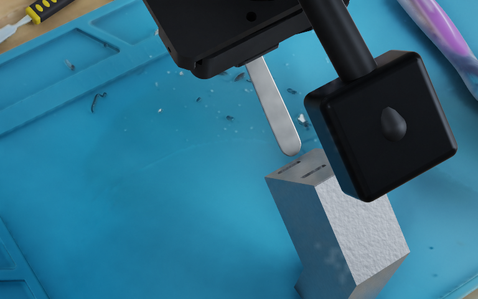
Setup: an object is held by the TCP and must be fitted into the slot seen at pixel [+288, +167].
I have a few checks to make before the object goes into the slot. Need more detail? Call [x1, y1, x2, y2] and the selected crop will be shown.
[240, 70, 350, 180]
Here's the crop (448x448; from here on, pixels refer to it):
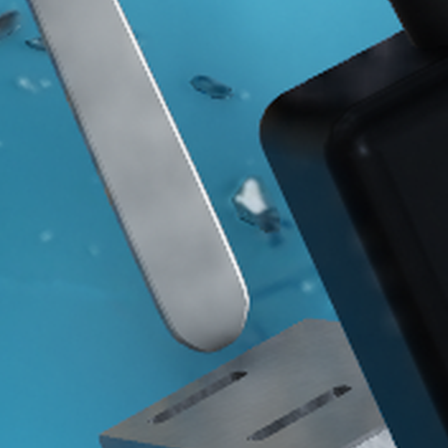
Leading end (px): (223, 346)
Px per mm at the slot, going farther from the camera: 2.2
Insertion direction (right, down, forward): [0.39, 0.89, 0.23]
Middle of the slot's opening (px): (197, 397)
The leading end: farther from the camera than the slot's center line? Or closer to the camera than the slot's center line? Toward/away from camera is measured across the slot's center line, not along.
Farther
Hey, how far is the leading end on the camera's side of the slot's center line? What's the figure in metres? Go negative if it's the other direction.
-0.008
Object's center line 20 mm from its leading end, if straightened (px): (157, 194)
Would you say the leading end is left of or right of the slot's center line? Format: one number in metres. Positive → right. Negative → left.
0.005
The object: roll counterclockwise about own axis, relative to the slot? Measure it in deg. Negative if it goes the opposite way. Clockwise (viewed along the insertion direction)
-9
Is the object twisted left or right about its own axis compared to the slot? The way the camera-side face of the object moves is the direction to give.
Left
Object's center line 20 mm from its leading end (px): (158, 197)
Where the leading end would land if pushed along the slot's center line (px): (230, 363)
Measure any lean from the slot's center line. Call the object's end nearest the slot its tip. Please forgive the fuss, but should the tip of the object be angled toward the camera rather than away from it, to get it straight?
Yes
